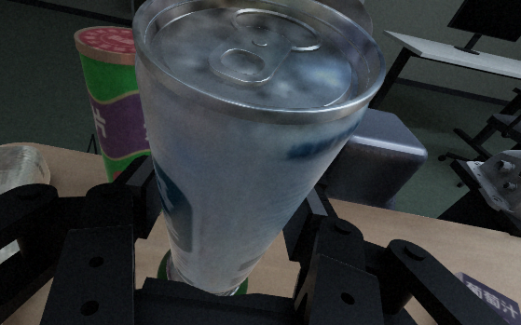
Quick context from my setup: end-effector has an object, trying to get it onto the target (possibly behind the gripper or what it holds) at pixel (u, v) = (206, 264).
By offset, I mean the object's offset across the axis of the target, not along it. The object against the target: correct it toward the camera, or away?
toward the camera

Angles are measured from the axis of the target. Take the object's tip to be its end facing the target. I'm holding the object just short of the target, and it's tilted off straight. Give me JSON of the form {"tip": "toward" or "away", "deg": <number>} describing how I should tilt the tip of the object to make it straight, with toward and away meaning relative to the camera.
{"tip": "toward", "deg": 12}

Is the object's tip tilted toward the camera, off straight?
No.

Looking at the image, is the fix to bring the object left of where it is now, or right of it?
The fix is to bring it left.
